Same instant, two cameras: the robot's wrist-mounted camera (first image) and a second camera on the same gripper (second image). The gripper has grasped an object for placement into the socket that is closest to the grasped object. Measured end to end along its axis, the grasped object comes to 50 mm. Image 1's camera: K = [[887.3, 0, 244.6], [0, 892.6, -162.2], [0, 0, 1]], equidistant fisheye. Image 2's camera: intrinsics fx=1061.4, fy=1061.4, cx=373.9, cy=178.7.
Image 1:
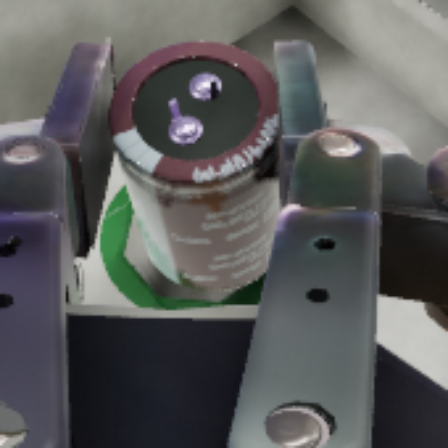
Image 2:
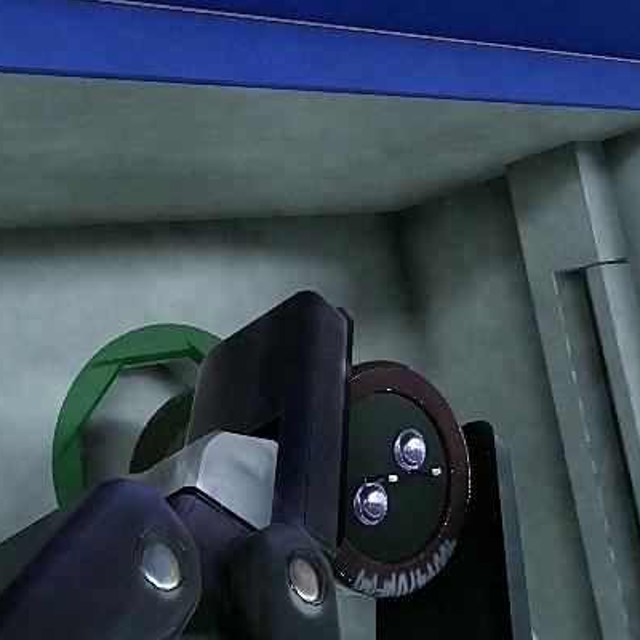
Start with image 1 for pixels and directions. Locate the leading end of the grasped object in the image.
(215, 230)

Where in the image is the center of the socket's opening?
(198, 233)

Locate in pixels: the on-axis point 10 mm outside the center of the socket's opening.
(193, 210)

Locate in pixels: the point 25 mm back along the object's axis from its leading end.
(205, 169)

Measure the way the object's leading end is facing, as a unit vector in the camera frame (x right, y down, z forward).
[0.05, 0.80, 0.60]

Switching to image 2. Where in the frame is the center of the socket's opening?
(175, 453)

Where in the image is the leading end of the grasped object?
(207, 480)

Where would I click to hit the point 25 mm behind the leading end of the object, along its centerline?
(298, 477)

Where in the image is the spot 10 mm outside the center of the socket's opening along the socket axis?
(207, 449)

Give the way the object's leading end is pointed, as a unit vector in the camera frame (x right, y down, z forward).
[-0.65, 0.22, 0.73]

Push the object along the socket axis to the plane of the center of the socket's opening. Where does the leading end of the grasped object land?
(186, 482)

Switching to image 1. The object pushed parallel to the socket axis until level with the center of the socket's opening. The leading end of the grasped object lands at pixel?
(217, 244)

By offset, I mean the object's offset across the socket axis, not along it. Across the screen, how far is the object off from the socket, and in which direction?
3.7 mm to the right

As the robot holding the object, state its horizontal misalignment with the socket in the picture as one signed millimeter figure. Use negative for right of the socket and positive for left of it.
-3.7 mm

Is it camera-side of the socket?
Yes.

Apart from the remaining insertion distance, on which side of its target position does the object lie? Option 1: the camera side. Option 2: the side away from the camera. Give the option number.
1

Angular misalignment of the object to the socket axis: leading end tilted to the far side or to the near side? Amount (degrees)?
2 degrees to the far side

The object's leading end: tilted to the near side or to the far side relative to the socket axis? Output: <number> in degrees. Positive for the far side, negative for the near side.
2

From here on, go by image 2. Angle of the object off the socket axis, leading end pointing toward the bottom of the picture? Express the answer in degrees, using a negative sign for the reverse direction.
-2
